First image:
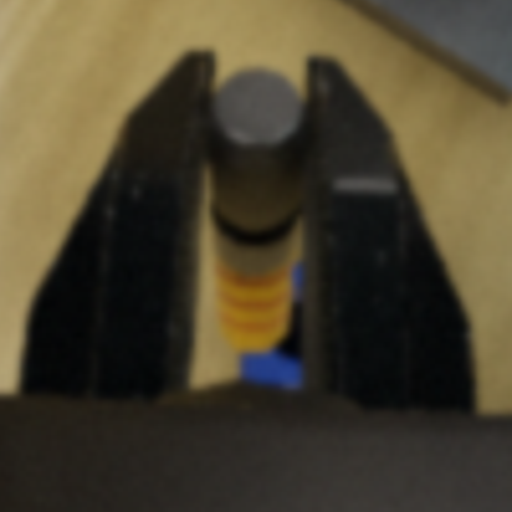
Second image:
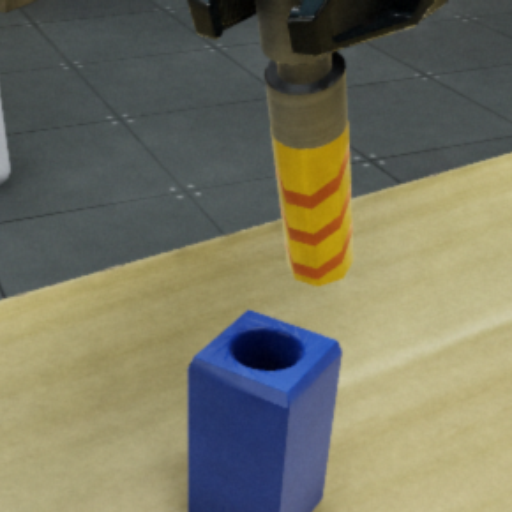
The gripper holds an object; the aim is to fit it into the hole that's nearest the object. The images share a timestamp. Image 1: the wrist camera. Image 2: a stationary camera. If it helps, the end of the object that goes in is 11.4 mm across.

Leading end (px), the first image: (253, 320)
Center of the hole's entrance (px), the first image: (305, 323)
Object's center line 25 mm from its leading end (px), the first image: (254, 256)
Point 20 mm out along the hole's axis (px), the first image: (311, 319)
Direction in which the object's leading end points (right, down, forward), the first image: [-0.07, 0.49, 0.87]
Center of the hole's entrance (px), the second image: (266, 348)
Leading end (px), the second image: (320, 263)
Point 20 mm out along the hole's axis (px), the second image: (272, 262)
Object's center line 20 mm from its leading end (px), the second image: (313, 179)
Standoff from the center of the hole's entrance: 22.7 mm
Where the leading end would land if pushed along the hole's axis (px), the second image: (309, 362)
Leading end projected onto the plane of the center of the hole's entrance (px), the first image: (252, 325)
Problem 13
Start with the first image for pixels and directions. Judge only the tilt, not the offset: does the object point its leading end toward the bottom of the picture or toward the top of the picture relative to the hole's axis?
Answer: Down
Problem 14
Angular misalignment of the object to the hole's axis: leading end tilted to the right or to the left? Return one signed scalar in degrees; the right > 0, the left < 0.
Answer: 0
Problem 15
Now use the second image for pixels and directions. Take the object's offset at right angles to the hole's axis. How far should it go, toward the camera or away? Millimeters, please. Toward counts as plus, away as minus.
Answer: -3.8 mm
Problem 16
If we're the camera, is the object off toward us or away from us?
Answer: toward us
